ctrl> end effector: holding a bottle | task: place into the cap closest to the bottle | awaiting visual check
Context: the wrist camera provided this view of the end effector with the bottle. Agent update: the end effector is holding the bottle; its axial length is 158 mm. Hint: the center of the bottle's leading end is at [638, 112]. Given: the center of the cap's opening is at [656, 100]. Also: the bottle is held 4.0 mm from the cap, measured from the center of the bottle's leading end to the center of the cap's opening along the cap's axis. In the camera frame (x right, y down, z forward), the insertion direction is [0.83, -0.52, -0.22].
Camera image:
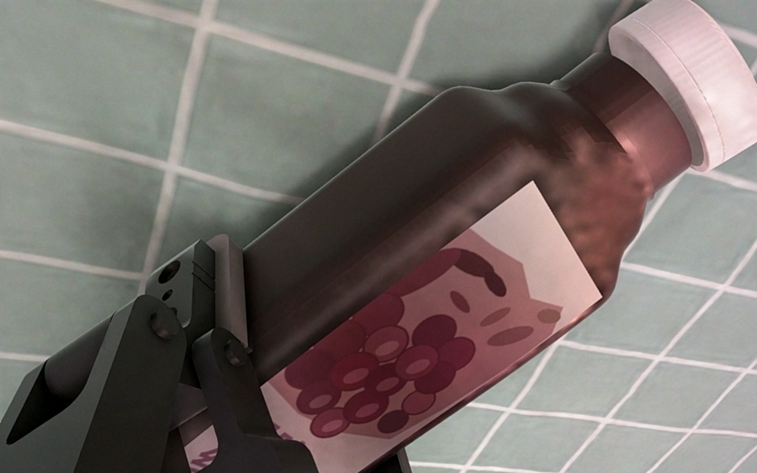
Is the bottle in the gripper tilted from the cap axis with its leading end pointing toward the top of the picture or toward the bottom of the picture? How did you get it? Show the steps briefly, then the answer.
Leading end at [638, 112]
50 mm back along its center line: [474, 237]
If it were straight, that would be at [462, 220]
The difference has a component of 20.5 px toward the bottom of the picture
At about 3.93 px/mm, that's 20.5 / 3.93 = 5.2 mm
Its tail end leans asin(5.2 / 50) = 6° that way, so its leading end points toward the top of the picture
=> up
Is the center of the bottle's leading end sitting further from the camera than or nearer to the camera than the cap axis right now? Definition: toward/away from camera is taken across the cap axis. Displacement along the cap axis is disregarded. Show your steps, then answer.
Leading end at [638, 112], cap at [656, 100]
Gap along the axis ≈ 4.0 mm
Pushed straight in, it lands at [653, 103]
Its miss has a component of 3.7 px further from the camera
Scale that way ≈ 1.02 px/mm
Offset = 3.7 / 1.02 = 3.6 mm
=> further
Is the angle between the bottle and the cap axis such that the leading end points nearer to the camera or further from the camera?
further
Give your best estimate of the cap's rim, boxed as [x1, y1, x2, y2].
[613, 33, 703, 166]
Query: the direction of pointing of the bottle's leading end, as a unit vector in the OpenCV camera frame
[0.79, -0.61, -0.08]
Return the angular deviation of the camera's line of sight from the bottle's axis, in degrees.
71°
